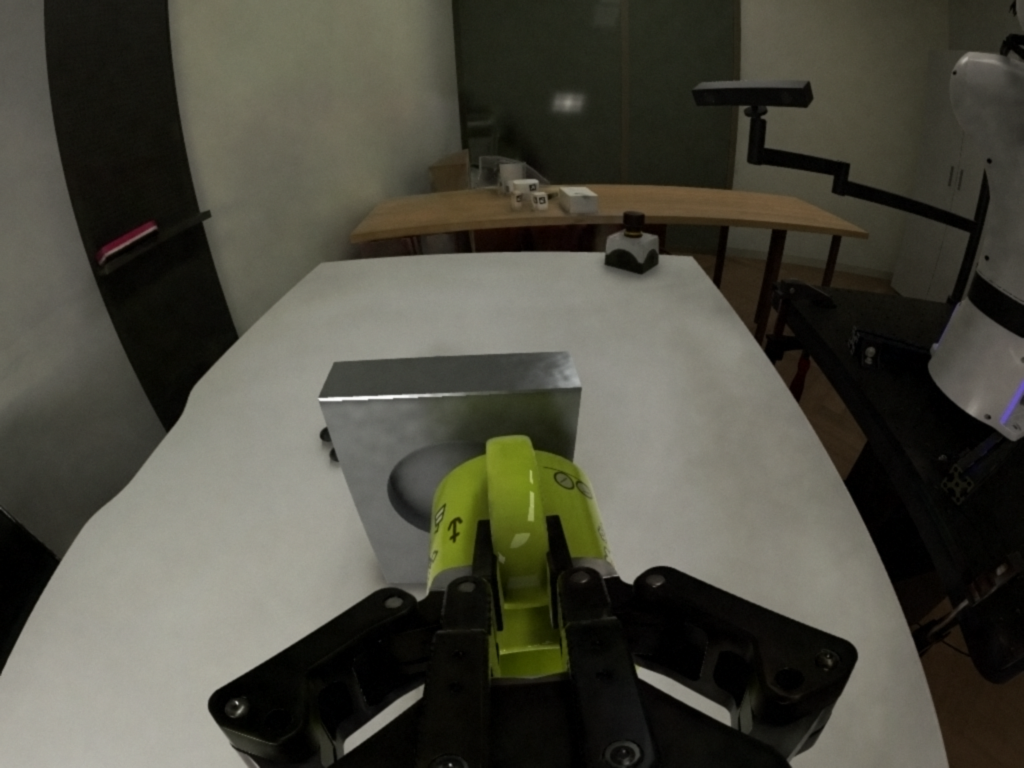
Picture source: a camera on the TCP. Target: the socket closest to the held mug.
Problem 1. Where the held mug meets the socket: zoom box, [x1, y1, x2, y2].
[280, 340, 660, 720]
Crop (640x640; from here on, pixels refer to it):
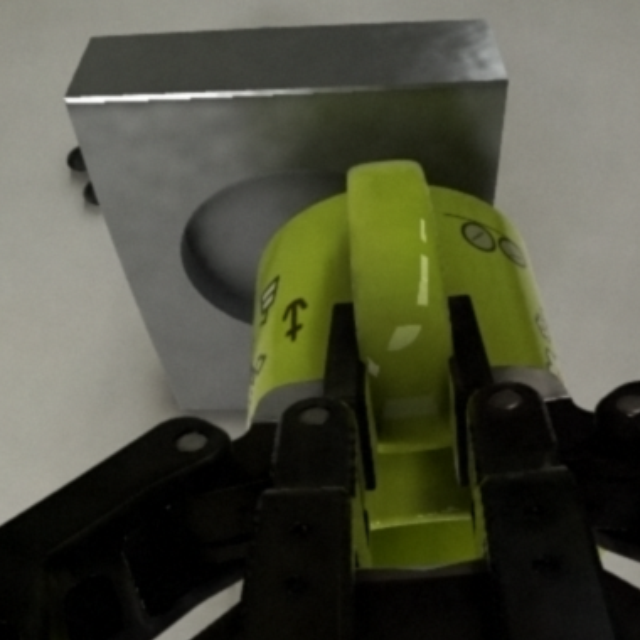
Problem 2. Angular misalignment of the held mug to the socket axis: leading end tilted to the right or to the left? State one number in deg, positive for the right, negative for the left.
0
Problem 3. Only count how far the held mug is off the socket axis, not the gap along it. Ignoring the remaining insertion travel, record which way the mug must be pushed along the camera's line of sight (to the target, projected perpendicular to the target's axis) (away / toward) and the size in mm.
Away, 11.0 mm
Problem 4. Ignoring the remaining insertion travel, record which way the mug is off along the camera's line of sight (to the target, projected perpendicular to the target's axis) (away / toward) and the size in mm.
Toward, 11.0 mm
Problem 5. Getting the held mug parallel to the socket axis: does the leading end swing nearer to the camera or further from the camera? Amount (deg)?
Nearer, 1°
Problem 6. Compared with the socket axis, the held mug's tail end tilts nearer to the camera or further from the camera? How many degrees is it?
Nearer, 1°
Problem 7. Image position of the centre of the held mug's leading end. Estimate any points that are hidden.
[393, 282]
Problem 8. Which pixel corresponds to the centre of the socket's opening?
[306, 262]
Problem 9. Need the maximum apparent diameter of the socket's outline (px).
253 px
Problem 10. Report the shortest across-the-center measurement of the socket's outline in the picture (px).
164 px
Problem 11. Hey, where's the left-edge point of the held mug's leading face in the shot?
[256, 287]
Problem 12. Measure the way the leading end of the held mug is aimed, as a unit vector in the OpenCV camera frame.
[-0.08, -0.56, 0.83]
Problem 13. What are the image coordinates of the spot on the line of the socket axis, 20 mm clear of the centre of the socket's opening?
[306, 310]
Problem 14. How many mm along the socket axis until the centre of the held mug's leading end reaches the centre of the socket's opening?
18.8 mm
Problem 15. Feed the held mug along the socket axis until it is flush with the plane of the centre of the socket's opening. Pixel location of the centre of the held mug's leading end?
[389, 237]
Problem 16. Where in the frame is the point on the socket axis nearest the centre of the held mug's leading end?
[306, 306]
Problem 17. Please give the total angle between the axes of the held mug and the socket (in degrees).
1°
